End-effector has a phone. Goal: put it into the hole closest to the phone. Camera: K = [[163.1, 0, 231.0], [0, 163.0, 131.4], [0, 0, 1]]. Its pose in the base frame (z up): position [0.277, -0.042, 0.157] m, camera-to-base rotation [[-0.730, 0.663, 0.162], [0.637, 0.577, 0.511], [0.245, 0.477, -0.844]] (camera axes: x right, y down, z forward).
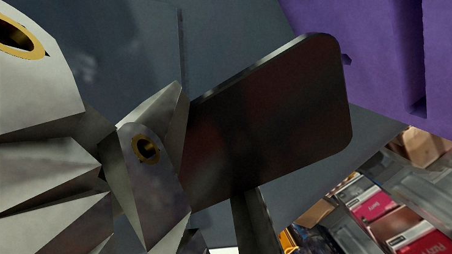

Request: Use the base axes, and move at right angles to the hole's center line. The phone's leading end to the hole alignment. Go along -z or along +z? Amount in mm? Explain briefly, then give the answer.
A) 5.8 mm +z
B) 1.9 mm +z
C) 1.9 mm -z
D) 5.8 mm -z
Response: Move down in the image ≈ 10.4 mm, along [0.00, 0.65, 0.76]
Move farther from the camera ≈ 3.2 mm, along [0.00, 0.76, -0.65]
z: 10.4 × 0.76 + 3.2 × -0.65 = 5.8 mm
Final answer: A
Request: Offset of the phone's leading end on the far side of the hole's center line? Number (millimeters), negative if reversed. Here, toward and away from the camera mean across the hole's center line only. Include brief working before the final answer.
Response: Leading end at (343, 95), hole at (410, 67)
Gap along the axis ≈ 31.9 mm
Pushed straight in, it lands at (396, 51)
Its miss has a component of 5.4 px closer to the camera
Scale that way ≈ 1.69 px/mm
Offset = 5.4 / 1.69 = 3.2 mm
Final answer: -3.2
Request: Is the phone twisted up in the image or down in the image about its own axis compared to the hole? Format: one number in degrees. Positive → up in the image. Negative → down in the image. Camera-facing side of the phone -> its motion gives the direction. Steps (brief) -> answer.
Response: Across its leading end, its midline runs from (333, 35) to (349, 135)
Matched to the hole, that would run from (334, 35) to (348, 135)
So it's rolled about 1° up in the image
Final answer: 1
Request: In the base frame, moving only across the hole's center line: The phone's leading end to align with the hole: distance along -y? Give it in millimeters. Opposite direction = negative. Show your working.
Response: Move down in the image ≈ 10.4 mm, along [0.00, 0.65, 0.76]
Move farther from the camera ≈ 3.2 mm, along [0.00, 0.76, -0.65]
y: 10.4 × 0.65 + 3.2 × 0.76 = 9.2 mm
Final answer: -9.2
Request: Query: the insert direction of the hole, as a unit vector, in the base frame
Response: [-1.00, 0.00, 0.00]
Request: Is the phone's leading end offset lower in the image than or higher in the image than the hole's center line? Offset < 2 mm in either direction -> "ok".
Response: higher
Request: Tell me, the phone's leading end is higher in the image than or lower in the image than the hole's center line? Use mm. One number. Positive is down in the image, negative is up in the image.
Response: -10.4
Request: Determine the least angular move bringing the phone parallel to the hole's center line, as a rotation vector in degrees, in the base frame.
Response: [0, -10, 11]
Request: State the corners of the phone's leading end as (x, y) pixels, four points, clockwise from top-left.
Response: (327, 34), (340, 36), (354, 140), (344, 131)
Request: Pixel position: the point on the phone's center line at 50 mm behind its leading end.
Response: (259, 136)
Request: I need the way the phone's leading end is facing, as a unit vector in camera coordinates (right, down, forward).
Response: [0.87, -0.45, -0.21]
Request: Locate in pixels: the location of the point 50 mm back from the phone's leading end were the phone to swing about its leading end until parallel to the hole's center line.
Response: (271, 154)
